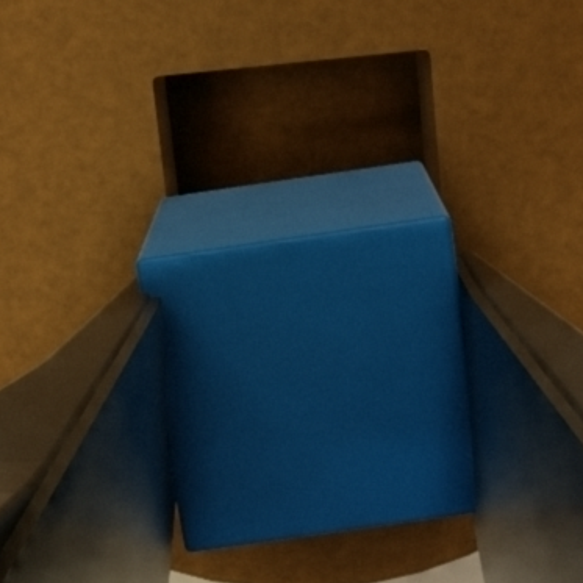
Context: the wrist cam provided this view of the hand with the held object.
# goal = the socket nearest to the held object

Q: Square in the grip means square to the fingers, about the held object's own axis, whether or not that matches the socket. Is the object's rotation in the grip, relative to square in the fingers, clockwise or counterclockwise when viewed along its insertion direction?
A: Counterclockwise

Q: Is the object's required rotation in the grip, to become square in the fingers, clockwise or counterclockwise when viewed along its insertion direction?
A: Clockwise

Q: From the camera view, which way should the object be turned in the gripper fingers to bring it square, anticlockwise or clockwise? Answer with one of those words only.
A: clockwise

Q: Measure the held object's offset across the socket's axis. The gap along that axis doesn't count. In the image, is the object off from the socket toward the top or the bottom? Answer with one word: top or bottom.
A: bottom

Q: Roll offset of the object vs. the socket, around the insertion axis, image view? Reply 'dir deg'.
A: ccw 3

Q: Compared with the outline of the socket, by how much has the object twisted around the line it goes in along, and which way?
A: Anticlockwise, 3°.

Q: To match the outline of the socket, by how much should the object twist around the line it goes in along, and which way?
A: Clockwise, 3°.
